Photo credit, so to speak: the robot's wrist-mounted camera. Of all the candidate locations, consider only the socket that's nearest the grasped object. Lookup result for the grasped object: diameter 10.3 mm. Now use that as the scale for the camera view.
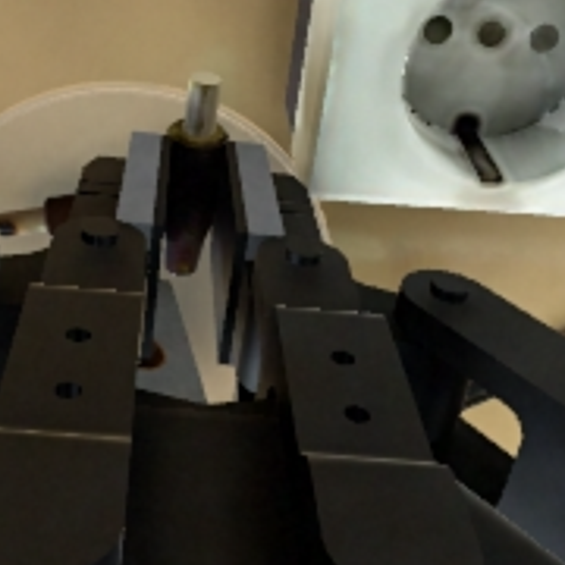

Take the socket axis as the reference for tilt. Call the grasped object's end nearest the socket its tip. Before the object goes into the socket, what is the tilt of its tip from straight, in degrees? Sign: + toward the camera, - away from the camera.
-5.9°
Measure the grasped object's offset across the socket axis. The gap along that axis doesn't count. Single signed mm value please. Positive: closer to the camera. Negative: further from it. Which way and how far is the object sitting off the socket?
7.0
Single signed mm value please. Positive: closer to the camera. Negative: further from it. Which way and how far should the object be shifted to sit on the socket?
-7.0
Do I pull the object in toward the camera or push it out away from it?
Push it out away from the camera, 7.0 mm.
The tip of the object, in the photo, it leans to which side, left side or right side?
right
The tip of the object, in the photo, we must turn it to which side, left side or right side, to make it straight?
left
